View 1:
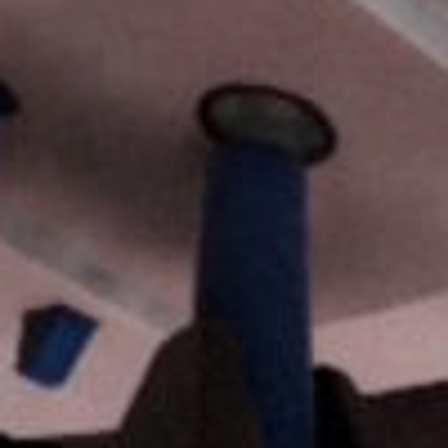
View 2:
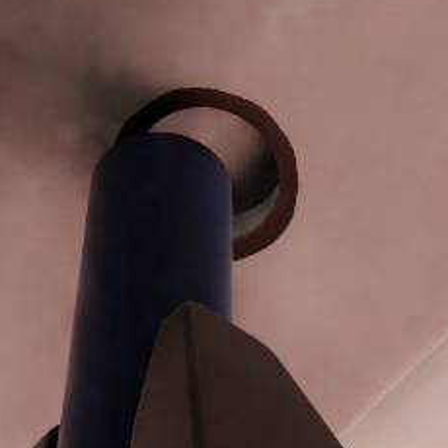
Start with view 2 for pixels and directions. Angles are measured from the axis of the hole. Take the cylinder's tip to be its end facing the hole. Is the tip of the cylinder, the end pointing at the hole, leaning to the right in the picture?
No

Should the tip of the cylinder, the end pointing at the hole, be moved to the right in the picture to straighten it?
Yes

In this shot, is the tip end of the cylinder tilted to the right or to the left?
It's tilted to the left.

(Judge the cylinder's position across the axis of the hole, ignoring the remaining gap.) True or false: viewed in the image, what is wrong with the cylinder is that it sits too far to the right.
False

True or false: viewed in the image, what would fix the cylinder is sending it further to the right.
True

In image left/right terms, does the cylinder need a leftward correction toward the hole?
No

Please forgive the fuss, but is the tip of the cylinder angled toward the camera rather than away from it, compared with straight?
Yes
